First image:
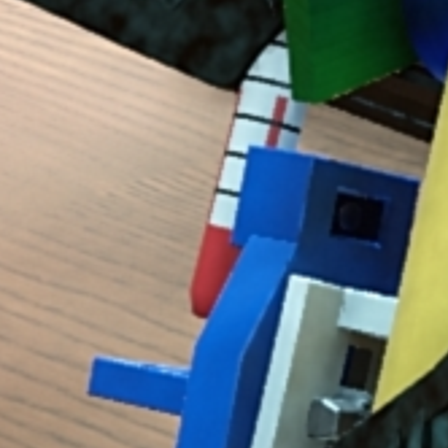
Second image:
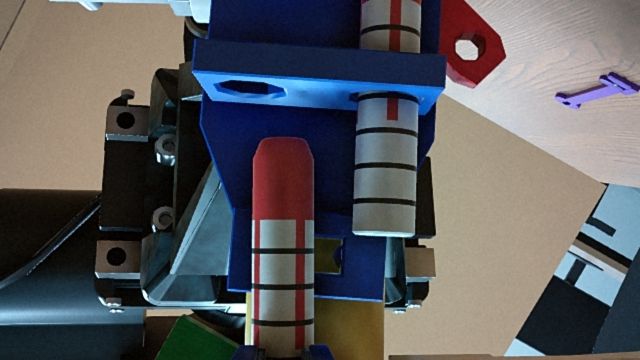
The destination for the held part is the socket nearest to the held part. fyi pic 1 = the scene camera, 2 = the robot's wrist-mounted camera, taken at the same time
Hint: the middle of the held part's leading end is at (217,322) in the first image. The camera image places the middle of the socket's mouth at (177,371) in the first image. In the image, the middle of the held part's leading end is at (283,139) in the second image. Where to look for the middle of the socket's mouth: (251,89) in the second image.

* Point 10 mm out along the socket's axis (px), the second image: (246,156)
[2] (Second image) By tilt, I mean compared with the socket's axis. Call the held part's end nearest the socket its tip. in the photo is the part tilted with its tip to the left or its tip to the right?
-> left
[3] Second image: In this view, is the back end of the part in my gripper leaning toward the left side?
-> No
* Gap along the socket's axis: 7.2 mm
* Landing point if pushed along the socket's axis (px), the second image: (286,92)
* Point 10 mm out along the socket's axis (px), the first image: (192,295)
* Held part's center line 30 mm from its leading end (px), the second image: (282,345)
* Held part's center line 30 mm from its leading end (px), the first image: (273,97)
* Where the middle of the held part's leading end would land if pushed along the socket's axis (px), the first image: (206,376)
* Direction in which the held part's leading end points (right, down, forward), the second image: [0.00, -1.00, 0.09]
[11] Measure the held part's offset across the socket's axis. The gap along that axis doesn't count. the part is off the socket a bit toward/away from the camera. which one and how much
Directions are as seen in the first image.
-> away, 3.7 mm
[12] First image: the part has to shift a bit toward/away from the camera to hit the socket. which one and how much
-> toward, 3.7 mm
